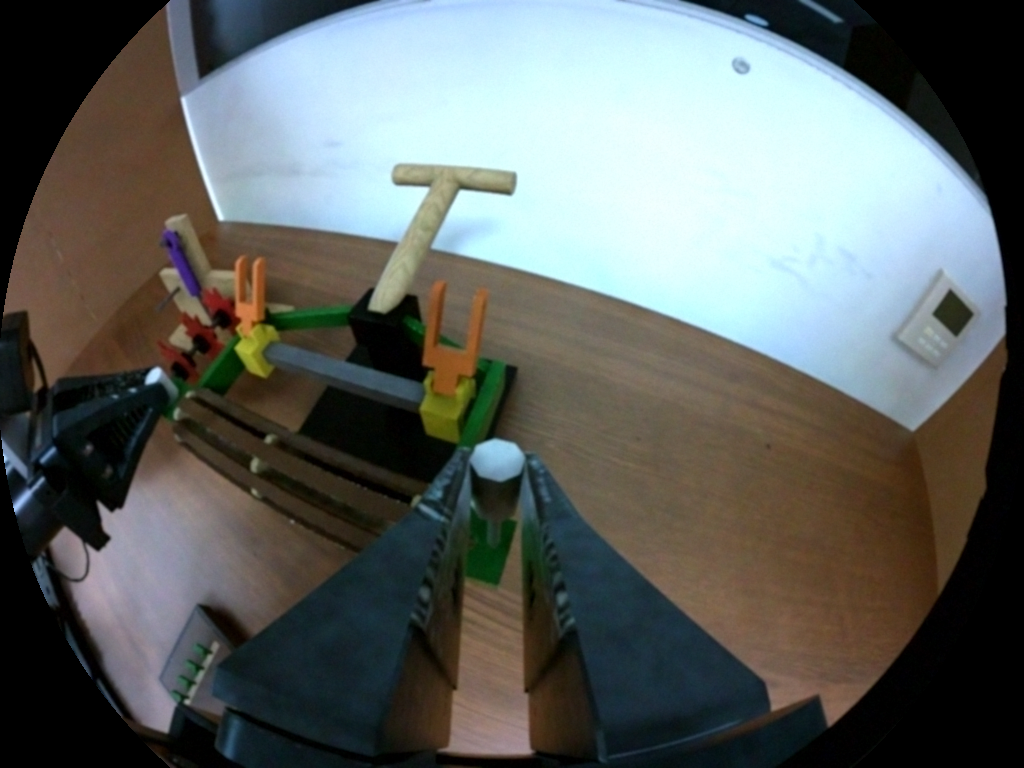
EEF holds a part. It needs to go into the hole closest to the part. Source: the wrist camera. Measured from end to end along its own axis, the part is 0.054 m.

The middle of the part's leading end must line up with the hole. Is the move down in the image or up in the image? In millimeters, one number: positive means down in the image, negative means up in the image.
-2.4
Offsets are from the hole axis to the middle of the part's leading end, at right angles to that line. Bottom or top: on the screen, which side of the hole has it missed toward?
bottom
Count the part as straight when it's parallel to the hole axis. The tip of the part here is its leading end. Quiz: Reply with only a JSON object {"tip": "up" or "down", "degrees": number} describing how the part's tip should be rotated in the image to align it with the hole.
{"tip": "up", "degrees": 14}
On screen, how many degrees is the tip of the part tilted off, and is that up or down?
14°, down
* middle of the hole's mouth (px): [469, 541]
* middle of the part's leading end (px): [493, 546]
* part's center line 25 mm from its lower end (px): [494, 514]
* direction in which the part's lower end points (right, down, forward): [-0.06, 0.79, 0.62]
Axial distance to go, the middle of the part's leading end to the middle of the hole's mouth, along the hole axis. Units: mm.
Unclear from nearly end-on: roughly 0 to 10 mm. A side view would settle it.
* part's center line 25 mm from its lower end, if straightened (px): [493, 531]
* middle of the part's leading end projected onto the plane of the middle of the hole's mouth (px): [493, 547]
